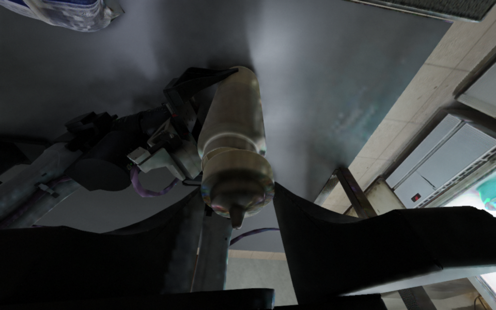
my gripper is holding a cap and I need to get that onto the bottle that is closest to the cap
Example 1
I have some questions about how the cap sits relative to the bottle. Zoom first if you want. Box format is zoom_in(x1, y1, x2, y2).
zoom_in(150, 100, 290, 240)
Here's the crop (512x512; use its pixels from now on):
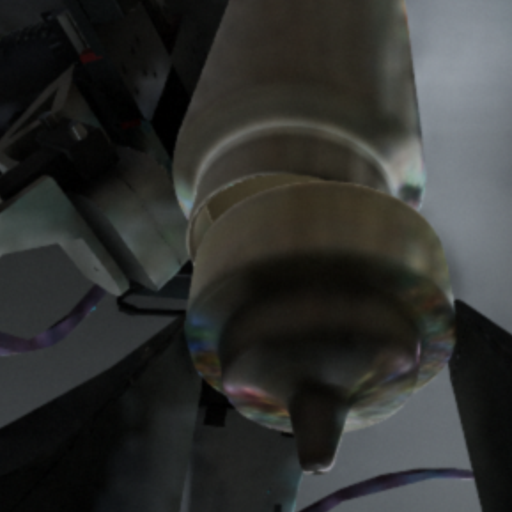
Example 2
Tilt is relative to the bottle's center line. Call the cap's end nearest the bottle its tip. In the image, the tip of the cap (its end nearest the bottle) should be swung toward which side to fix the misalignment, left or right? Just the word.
right
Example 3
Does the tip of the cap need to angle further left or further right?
Further right
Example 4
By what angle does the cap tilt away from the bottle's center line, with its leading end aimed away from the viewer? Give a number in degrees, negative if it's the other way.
0
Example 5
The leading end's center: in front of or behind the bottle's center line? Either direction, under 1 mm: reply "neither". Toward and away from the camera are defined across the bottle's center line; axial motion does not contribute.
In front
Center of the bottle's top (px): (292, 253)
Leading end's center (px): (321, 275)
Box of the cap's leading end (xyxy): [195, 179, 445, 348]
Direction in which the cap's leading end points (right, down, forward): [-0.05, -0.66, 0.75]
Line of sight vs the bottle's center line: 46°
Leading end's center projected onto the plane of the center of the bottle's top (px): (323, 248)
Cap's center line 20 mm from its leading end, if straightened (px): (317, 344)
